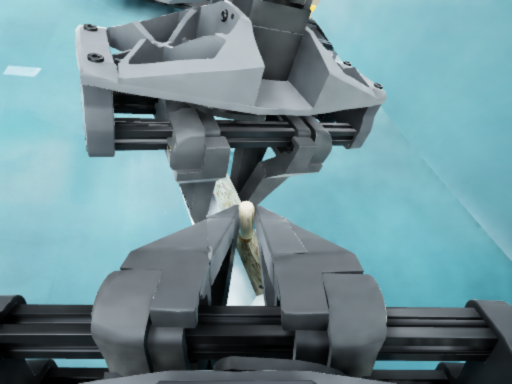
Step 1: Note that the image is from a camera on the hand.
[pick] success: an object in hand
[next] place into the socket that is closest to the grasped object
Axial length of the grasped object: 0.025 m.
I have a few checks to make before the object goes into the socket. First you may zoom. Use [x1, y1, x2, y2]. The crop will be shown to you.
[200, 170, 300, 270]
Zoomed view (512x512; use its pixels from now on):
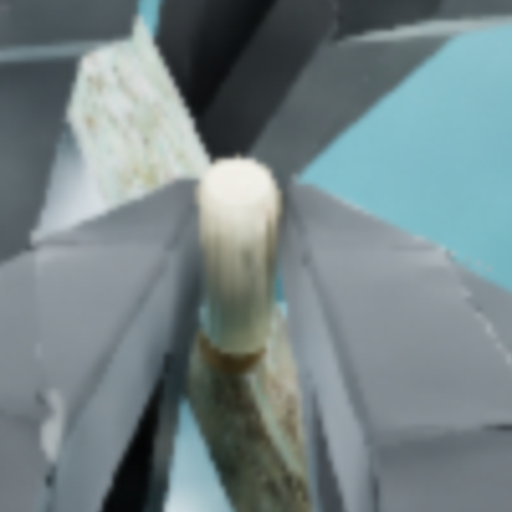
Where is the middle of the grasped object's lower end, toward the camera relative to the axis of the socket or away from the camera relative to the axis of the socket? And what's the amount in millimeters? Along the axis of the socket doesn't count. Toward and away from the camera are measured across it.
2.0 mm toward
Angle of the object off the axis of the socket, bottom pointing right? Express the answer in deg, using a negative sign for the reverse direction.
14
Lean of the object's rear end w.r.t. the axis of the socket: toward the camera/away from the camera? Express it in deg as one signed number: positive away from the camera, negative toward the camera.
-7
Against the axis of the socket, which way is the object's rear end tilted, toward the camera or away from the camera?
toward
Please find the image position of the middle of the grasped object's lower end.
[239, 333]
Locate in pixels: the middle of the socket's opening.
[231, 343]
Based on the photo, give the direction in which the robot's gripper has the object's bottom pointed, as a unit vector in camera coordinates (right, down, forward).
[-0.02, 0.70, 0.71]
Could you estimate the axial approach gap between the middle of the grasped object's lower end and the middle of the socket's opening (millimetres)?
4.3
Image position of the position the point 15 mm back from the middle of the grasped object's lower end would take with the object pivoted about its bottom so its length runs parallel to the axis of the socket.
[278, 243]
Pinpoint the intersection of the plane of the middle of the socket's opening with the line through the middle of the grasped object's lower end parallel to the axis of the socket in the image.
[228, 356]
